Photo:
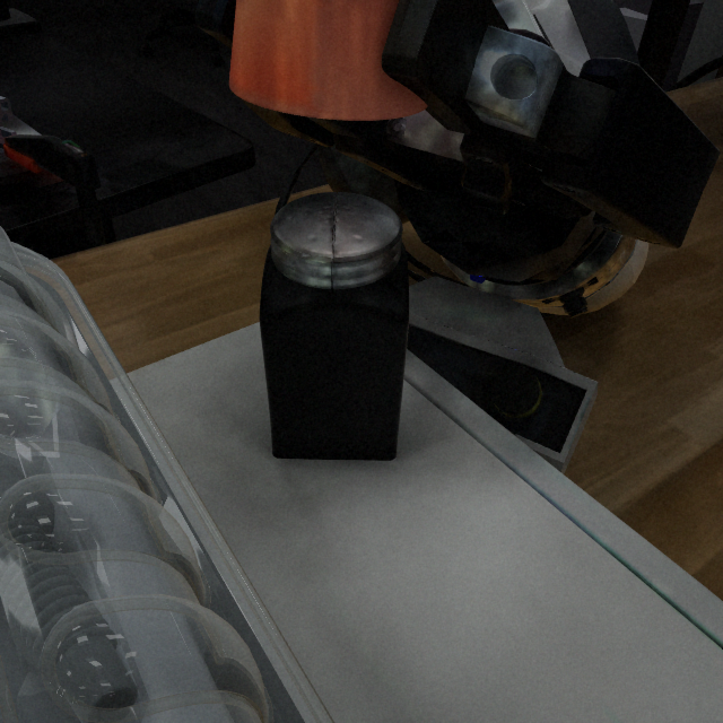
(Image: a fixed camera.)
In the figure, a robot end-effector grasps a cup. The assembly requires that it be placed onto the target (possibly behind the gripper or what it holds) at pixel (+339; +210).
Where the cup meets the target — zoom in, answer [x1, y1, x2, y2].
[130, 0, 530, 400]
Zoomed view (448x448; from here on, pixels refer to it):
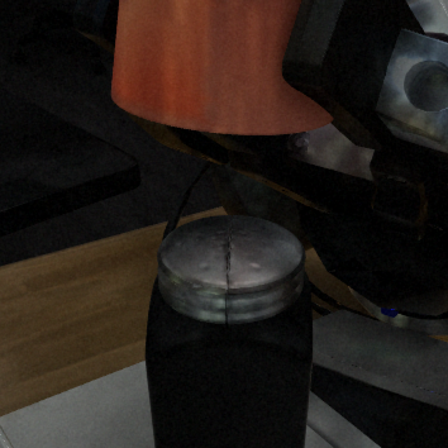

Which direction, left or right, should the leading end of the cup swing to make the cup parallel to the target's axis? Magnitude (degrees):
right, 4 degrees

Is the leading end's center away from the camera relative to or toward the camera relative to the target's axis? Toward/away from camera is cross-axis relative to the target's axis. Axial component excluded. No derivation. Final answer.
toward

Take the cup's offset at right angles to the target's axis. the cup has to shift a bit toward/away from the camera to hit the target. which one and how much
away, 3.1 mm

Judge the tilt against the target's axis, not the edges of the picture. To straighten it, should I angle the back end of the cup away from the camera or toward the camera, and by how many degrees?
Toward the camera, 6 degrees

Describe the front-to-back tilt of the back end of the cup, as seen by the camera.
Leaning away from the camera

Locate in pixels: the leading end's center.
(224, 105)

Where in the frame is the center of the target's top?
(235, 235)

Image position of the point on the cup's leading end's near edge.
(224, 137)

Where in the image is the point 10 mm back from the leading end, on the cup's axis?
(229, 44)

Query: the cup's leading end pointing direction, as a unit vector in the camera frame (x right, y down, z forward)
[-0.11, 0.82, 0.57]

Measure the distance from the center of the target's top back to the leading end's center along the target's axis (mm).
27.6 mm

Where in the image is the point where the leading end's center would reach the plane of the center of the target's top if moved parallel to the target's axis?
(223, 243)

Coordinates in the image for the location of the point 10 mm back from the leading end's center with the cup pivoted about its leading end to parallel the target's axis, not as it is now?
(225, 45)
